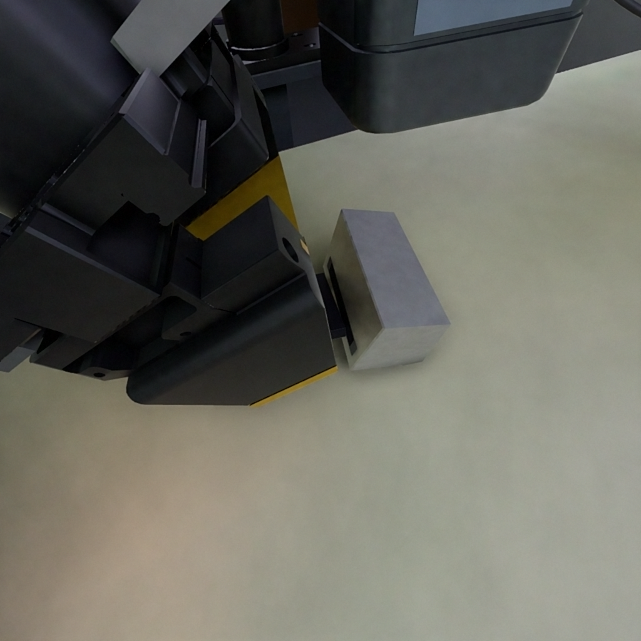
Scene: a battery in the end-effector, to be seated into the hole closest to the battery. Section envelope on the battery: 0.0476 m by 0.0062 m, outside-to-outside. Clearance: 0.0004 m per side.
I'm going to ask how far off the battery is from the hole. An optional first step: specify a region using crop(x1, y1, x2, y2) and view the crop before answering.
crop(270, 260, 410, 400)
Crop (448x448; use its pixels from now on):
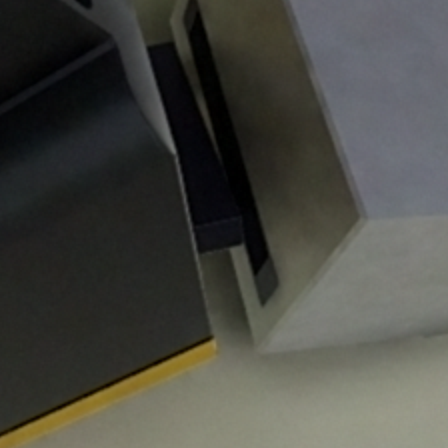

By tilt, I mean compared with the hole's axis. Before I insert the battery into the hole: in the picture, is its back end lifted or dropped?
Dropped

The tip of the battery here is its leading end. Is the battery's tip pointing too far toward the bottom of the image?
No

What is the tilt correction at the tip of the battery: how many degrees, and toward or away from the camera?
12° away from the camera

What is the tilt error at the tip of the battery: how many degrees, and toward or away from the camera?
12° toward the camera

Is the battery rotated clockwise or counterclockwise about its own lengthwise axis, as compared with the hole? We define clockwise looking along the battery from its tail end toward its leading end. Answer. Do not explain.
Counterclockwise

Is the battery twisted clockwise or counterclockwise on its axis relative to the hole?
Counterclockwise

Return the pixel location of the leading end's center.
[205, 131]

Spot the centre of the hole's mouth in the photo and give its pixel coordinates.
[224, 134]

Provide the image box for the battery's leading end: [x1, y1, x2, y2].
[174, 38, 245, 247]

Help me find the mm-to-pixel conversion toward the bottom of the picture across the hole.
6.2

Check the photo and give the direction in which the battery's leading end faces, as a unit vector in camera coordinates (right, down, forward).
[0.98, -0.21, 0.06]

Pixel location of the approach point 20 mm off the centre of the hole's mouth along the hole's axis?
[103, 138]

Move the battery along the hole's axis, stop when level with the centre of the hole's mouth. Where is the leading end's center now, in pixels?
[222, 130]
